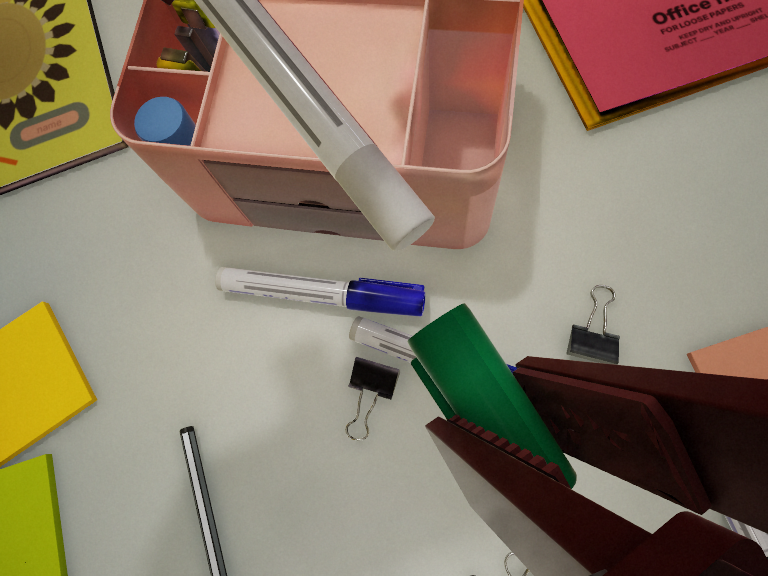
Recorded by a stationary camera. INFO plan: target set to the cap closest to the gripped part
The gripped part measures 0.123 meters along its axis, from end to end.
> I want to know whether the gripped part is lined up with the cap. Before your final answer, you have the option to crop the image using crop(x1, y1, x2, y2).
crop(280, 50, 620, 390)
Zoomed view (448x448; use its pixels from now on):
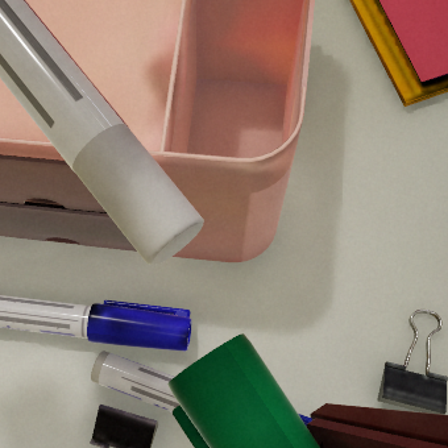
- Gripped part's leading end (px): (177, 244)
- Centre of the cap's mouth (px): (205, 359)
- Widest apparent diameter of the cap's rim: 83 px
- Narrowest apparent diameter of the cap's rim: 7 px
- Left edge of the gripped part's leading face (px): (149, 266)
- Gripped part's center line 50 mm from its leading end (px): (23, 52)
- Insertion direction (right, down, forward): [0.54, 0.82, -0.18]
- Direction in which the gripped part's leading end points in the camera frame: [0.60, 0.78, -0.17]
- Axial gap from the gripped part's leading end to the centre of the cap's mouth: 21 mm
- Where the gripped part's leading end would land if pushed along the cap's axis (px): (242, 338)
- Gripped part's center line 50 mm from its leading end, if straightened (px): (39, 43)

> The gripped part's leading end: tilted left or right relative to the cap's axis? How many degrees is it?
Right, 4°

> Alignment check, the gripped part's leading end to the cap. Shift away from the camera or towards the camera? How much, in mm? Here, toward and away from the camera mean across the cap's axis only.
Unclear from this view: probably between 10 mm towards and 2 mm away. A closer look or another angle would help.

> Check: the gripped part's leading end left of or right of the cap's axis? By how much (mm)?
Right, 7 mm

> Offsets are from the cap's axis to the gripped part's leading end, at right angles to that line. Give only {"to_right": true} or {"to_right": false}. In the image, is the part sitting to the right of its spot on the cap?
{"to_right": true}

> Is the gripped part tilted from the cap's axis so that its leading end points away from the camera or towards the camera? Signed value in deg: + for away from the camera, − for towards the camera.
+1
